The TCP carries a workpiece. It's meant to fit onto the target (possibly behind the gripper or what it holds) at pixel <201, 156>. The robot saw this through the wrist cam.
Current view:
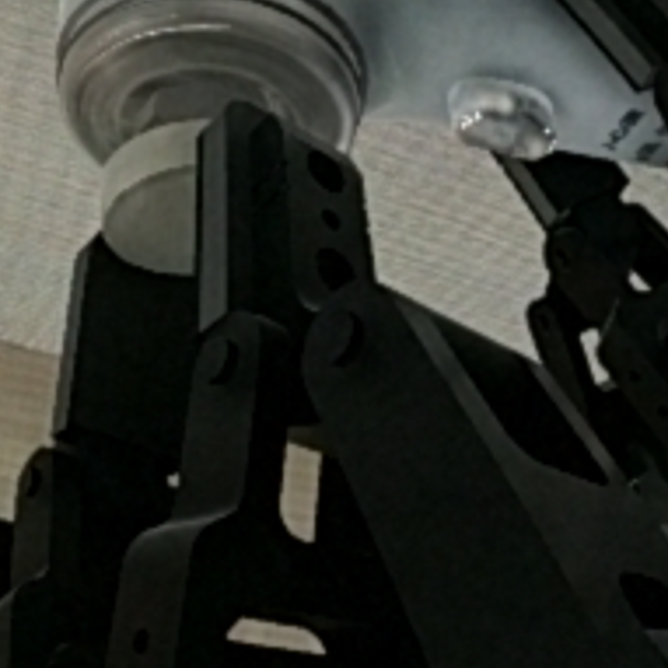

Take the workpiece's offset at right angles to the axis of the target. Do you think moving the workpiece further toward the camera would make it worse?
Yes
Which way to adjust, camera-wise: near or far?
Far.
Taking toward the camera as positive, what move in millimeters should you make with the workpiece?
-2.8 mm
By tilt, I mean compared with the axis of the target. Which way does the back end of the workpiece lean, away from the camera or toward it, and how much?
Toward the camera, 2.7 degrees.
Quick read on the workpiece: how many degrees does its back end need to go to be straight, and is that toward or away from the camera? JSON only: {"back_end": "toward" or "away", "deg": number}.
{"back_end": "away", "deg": 2.7}
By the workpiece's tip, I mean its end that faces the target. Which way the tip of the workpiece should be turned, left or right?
It should be turned to the right.
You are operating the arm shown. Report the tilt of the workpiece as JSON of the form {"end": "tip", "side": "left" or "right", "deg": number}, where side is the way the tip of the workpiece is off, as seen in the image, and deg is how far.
{"end": "tip", "side": "left", "deg": 11.3}
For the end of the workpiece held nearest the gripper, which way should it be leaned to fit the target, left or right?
left
